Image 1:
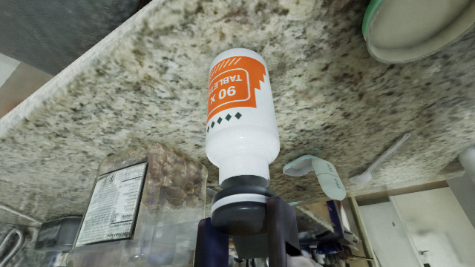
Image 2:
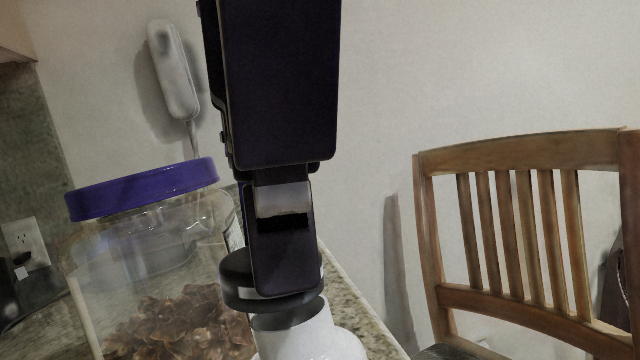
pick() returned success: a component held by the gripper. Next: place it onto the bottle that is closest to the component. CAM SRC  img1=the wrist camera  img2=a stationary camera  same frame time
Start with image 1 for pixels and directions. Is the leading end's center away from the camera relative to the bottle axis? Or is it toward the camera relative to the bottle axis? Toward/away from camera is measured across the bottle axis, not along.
Away

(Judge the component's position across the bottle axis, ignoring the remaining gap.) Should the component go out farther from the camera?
No

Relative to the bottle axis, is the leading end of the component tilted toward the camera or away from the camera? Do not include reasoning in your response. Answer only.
Away
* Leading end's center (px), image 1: [245, 201]
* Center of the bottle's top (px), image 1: [244, 184]
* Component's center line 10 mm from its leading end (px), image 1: [245, 217]
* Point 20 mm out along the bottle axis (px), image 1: [246, 217]
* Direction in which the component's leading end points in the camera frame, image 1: [-0.02, -0.72, 0.69]
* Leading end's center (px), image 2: [273, 289]
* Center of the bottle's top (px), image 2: [289, 311]
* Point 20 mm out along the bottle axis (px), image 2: [275, 263]
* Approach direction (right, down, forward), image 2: [0.25, 0.96, 0.11]
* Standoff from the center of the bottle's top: 9 mm
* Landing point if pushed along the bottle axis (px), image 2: [280, 311]
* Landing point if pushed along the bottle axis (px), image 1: [244, 186]

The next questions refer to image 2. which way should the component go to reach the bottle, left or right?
right

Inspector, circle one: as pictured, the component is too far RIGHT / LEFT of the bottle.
Left

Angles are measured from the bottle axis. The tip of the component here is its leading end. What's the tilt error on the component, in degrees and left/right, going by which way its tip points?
9° left

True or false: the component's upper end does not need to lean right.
true
